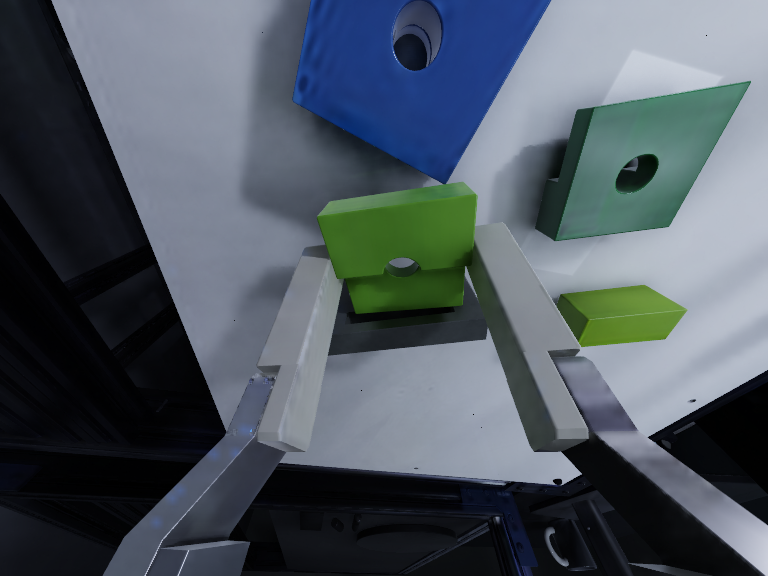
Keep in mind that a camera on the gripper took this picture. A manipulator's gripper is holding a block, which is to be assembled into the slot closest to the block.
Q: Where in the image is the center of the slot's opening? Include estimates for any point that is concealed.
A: x=398, y=312
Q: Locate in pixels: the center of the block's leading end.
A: x=407, y=304
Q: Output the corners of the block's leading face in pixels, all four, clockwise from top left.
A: x=357, y=303, x=459, y=294, x=463, y=305, x=355, y=314
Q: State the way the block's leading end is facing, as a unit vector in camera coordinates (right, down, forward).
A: [0.15, 0.80, 0.58]
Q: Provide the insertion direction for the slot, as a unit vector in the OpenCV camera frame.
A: [0.15, 0.82, 0.55]
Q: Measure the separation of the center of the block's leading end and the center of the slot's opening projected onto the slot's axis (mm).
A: 1.4 mm
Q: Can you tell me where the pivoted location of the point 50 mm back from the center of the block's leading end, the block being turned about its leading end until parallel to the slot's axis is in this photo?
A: x=396, y=217
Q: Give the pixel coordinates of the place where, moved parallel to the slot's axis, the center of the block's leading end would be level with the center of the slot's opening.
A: x=407, y=306
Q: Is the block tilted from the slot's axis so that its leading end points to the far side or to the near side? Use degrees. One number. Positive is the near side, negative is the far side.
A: -2
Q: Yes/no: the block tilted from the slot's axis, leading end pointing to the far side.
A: Yes
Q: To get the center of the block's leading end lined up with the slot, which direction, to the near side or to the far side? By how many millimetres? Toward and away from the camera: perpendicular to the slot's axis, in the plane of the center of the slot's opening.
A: Near side, 4.2 mm
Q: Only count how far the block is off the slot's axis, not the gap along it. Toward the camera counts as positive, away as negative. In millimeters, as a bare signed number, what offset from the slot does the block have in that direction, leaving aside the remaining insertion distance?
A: -4.2
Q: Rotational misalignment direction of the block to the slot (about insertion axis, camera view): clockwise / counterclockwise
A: clockwise
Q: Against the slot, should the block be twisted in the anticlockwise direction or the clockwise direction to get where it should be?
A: anticlockwise
